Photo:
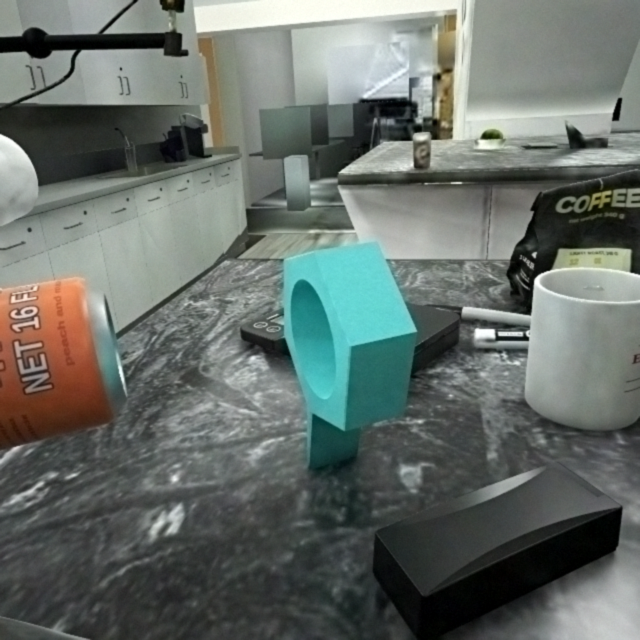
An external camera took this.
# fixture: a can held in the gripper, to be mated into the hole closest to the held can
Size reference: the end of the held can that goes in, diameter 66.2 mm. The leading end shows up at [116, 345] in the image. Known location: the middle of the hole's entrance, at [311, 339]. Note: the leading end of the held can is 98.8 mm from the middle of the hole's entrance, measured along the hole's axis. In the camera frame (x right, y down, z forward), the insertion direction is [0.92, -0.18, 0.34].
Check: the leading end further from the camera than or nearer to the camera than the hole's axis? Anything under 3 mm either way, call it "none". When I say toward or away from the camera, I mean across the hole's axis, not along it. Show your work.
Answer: Leading end at [116, 345], hole at [311, 339]
Gap along the axis ≈ 98.8 mm
Pushed straight in, it lands at [318, 307]
Its miss has a component of 13.2 px nearer to the camera
Scale that way ≈ 0.61 px/mm
Offset = 13.2 / 0.61 = 21.6 mm
=> Nearer
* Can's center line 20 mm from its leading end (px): [68, 355]
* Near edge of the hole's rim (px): [332, 336]
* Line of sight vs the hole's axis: 72°
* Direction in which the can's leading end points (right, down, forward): [0.93, -0.20, 0.32]
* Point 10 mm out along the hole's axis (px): [294, 343]
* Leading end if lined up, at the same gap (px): [123, 378]
